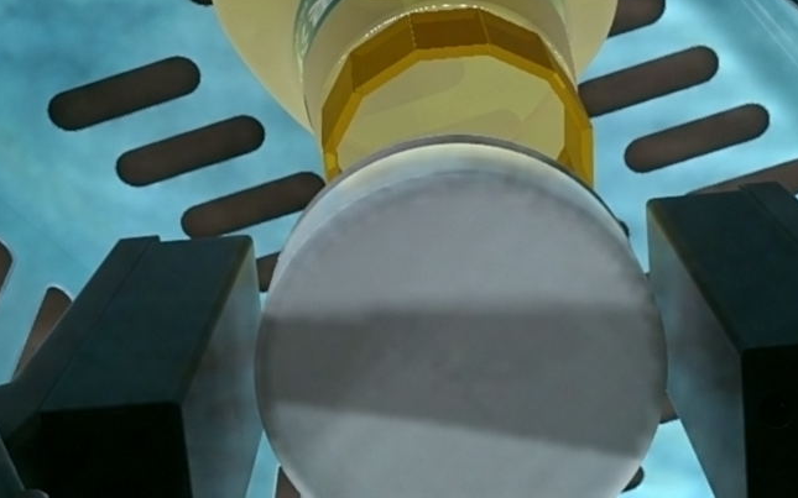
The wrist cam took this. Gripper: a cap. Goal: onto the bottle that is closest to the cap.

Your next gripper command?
Tilt the cap's tail end 15 degrees away from the camera, pivoting on its leading end. Move the cap 3.6 mm right and 4.0 mm towards the camera. Then guide it straight on.
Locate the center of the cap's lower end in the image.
(457, 317)
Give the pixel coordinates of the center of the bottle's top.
(460, 171)
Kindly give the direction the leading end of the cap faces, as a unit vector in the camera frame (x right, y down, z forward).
[0.00, -0.16, 0.99]
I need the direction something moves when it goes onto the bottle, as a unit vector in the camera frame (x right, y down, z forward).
[-0.08, -0.40, 0.91]
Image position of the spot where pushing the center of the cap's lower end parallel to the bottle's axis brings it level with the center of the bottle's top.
(436, 206)
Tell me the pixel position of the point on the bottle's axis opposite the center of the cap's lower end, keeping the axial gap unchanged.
(484, 278)
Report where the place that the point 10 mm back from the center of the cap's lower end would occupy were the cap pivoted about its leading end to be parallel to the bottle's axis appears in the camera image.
(467, 374)
